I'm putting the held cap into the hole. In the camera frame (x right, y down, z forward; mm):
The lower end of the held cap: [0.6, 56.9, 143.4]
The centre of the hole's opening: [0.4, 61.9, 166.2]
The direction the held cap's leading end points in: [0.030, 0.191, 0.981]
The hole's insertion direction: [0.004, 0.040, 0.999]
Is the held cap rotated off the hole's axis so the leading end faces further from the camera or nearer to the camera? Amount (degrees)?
further, 9 deg
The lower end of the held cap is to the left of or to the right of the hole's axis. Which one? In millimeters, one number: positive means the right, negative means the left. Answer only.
0.3
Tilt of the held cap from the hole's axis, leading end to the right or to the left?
right
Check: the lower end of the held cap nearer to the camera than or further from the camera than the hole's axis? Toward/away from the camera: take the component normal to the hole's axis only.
nearer
